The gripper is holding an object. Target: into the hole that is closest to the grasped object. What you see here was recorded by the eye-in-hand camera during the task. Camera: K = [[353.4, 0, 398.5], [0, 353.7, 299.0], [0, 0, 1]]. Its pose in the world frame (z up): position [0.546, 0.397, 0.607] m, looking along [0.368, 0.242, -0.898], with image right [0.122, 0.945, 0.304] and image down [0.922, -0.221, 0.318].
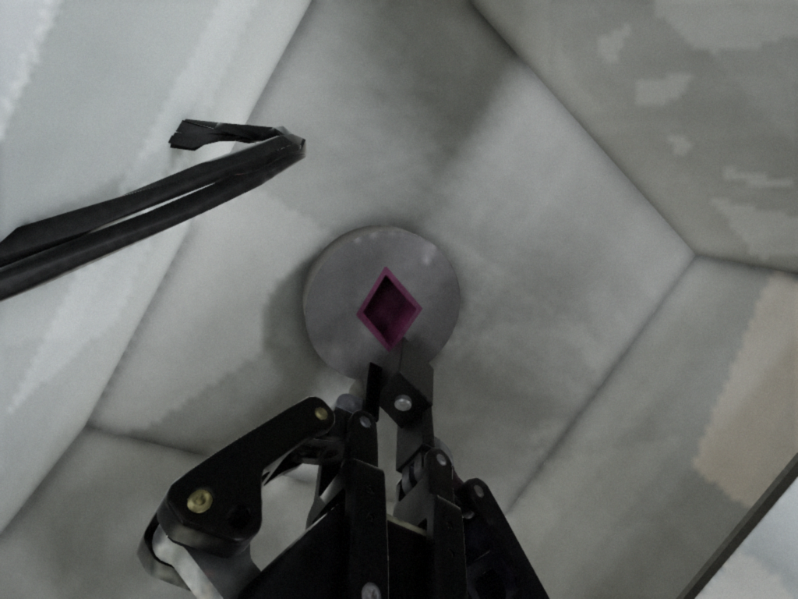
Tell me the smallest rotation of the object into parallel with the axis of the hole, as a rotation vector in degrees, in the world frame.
[-25, -10, 0]
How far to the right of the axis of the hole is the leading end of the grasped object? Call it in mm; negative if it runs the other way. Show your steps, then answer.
Leading end at (404, 365), hole at (388, 311)
Gap along the axis ≈ 15.4 mm
Pushed straight in, it lands at (396, 352)
Its miss has a component of 7.8 px right
Scale that way ≈ 1.74 px/mm
Offset = 7.8 / 1.74 = 4.5 mm
Answer: 4.5
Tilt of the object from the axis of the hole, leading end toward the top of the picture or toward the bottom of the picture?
Up
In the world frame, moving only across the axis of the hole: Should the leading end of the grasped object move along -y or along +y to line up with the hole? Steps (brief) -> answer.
Move right ≈ -4.5 mm, along [0.13, 0.99, 0.00]
Move toward the bottom of the picture ≈ -25.4 mm, along [0.99, -0.13, 0.00]
y: -4.5 × 0.99 + -25.4 × -0.13 = -1.2 mm
Answer: -y
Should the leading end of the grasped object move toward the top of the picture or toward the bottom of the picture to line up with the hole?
Up
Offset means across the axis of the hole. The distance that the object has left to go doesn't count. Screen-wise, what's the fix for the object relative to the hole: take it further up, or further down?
Take it further up on the screen.
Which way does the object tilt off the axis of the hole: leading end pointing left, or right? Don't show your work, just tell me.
Right
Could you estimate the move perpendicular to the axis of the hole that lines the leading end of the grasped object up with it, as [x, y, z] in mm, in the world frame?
[-25.8, -1.2, 0.0]
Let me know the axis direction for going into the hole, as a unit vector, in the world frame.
[0.00, 0.00, -1.00]
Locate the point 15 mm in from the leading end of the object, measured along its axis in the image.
(402, 386)
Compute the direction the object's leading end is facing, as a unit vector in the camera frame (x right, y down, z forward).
[0.10, -0.53, 0.84]
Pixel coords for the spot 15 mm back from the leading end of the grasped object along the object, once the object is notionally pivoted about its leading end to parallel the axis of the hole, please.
(414, 380)
